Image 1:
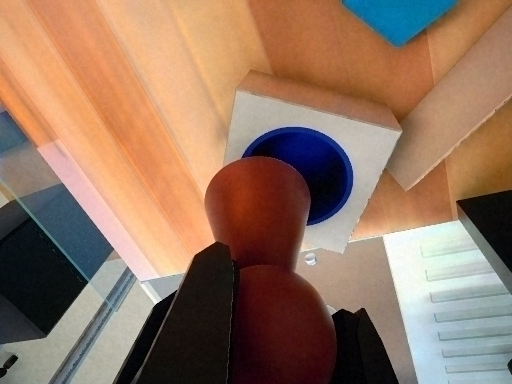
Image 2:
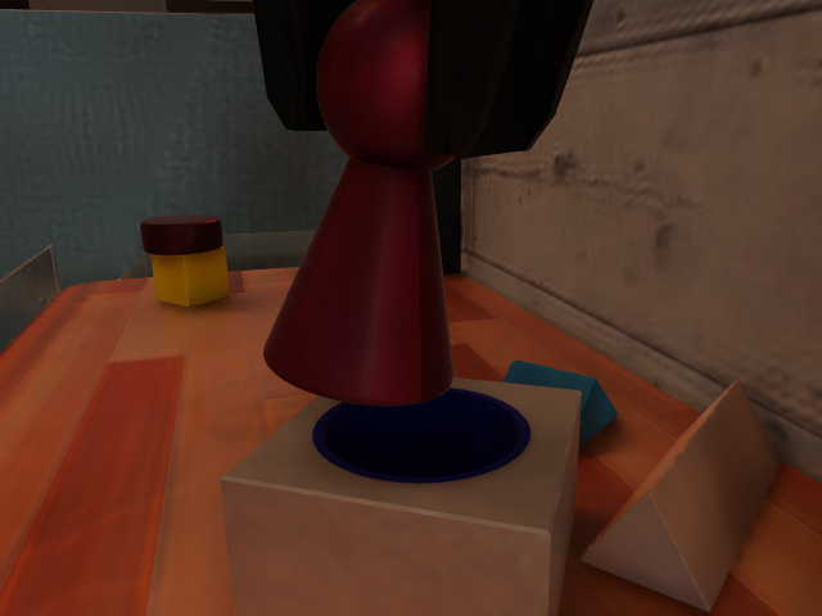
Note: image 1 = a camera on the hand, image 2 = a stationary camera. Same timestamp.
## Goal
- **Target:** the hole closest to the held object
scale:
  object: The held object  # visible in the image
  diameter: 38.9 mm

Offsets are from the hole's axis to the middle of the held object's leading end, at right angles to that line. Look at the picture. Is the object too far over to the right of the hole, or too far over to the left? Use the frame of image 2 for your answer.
left

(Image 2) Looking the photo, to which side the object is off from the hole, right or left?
Left

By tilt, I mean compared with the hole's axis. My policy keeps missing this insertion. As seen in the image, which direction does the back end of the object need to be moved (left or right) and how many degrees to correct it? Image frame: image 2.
Left, 11 degrees
